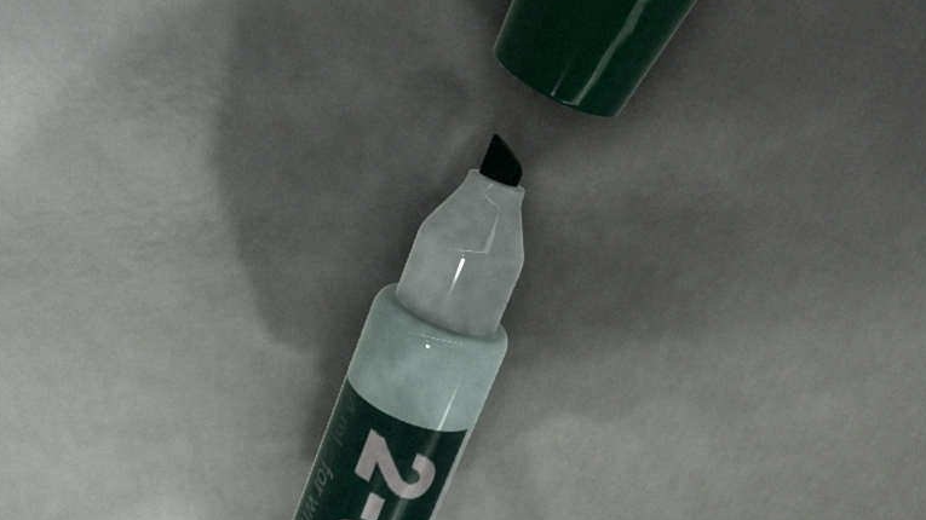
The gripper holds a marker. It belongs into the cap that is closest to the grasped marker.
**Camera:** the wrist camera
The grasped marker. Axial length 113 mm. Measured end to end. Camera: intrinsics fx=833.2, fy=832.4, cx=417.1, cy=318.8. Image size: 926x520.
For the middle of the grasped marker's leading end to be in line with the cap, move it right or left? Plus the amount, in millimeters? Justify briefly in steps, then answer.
Leading end at (505,137), cap at (556,81)
Gap along the axis ≈ 7.9 mm
Pushed straight in, it lands at (537,74)
Its miss has a component of 19.6 px left
Scale that way ≈ 9.18 px/mm
Offset = 19.6 / 9.18 = 2.1 mm
Final answer: right, 2.1 mm
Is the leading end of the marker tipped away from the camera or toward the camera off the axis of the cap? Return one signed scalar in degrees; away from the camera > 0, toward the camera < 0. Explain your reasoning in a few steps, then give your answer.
Leading end at (505,137)
50 mm back along its center line: (363,497)
If it were straight, that would be at (351,438)
The difference has a component of 55.2 px toward the camera
At about 4.94 px/mm, that's 55.2 / 4.94 = 11.2 mm
Its tail end leans asin(11.2 / 50) = 13° that way, so its leading end points away from the camera
Final answer: 13
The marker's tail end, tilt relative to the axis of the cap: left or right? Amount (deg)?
right, 6 degrees
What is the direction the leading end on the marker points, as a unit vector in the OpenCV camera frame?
[0.34, -0.89, -0.32]
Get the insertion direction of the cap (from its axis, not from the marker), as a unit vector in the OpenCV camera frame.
[0.39, -0.76, -0.52]
